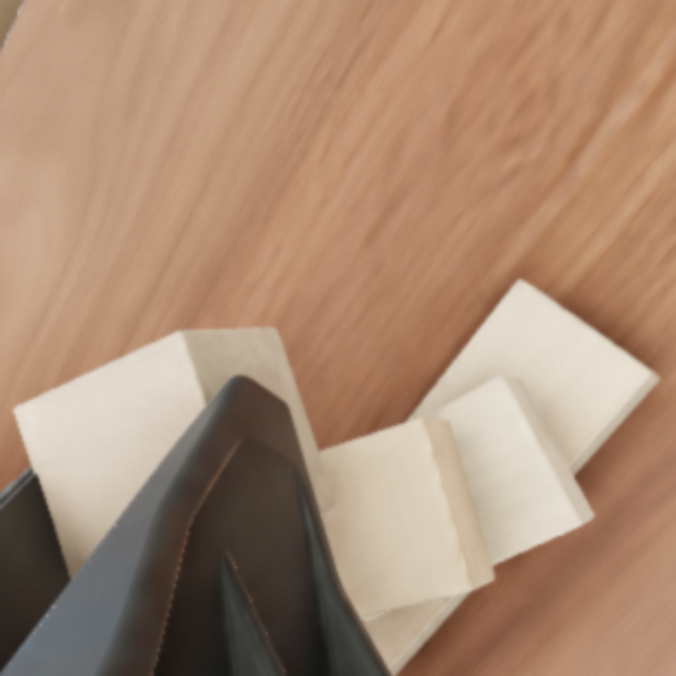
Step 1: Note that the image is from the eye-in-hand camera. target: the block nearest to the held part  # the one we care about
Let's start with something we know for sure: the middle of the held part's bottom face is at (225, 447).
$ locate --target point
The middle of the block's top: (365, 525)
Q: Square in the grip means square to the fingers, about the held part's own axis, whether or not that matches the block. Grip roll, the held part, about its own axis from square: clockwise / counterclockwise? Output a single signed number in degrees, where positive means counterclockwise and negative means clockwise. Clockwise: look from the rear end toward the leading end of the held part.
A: 1
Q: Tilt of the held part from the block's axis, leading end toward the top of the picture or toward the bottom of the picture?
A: Up
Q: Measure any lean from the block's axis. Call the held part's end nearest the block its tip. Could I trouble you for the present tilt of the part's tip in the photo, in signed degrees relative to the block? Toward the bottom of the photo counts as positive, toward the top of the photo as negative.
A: -8°
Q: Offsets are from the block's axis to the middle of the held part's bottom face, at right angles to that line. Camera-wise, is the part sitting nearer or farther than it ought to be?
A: farther
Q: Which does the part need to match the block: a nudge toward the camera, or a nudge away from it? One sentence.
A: It needs a nudge toward the camera.
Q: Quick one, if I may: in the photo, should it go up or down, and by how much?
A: Down, 14.8 mm
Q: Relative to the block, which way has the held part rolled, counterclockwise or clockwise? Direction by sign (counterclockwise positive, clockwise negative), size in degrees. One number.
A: 0
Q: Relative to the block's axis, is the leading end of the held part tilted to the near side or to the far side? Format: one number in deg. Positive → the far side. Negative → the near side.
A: 1
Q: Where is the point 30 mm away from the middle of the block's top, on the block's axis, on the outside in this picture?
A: (285, 541)
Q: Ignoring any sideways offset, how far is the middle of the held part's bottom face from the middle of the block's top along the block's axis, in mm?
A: 19.8 mm
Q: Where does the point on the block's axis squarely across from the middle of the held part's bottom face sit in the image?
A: (316, 535)
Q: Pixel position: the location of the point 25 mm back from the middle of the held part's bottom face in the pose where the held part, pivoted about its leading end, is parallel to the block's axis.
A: (133, 447)
